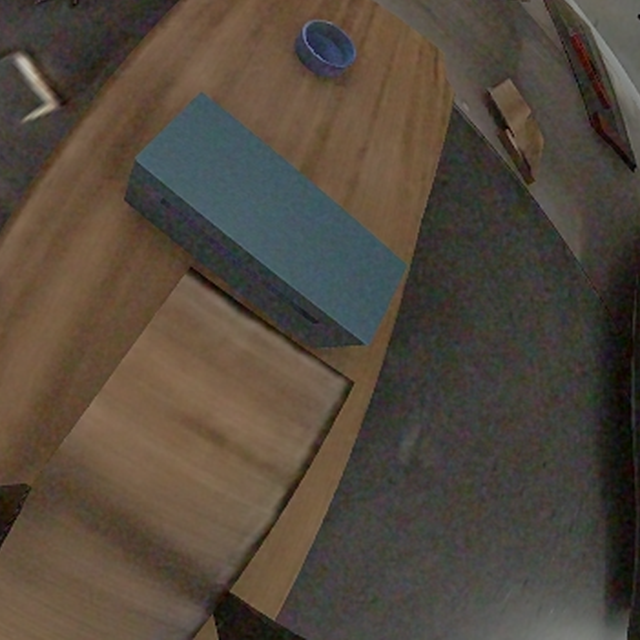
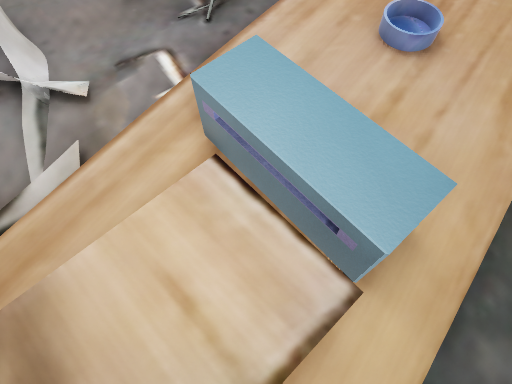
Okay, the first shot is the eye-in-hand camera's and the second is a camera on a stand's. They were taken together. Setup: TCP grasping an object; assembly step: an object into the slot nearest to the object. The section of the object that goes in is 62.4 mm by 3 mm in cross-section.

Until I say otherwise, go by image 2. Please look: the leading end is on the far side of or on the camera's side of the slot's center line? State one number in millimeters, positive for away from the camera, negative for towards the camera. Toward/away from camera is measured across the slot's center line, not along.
-13.8

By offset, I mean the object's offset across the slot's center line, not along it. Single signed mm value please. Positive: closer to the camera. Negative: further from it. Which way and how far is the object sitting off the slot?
13.8

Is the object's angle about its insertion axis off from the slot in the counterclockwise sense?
Yes.

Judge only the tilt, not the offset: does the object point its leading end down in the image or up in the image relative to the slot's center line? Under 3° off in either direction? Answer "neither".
neither

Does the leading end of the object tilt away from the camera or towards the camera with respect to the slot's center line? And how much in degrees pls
Away, 1°
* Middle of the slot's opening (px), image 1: [241, 264]
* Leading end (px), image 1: [275, 329]
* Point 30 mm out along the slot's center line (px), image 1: [186, 341]
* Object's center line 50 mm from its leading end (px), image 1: [182, 473]
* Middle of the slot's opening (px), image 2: [269, 168]
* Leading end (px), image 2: [280, 216]
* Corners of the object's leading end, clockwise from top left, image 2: [215, 153], [364, 291], [361, 294], [217, 158]
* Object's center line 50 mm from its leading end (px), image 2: [140, 337]
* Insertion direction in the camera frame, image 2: [0.75, -0.59, 0.30]
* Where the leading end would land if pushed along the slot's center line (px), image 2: [310, 191]
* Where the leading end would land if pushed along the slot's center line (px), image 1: [296, 295]
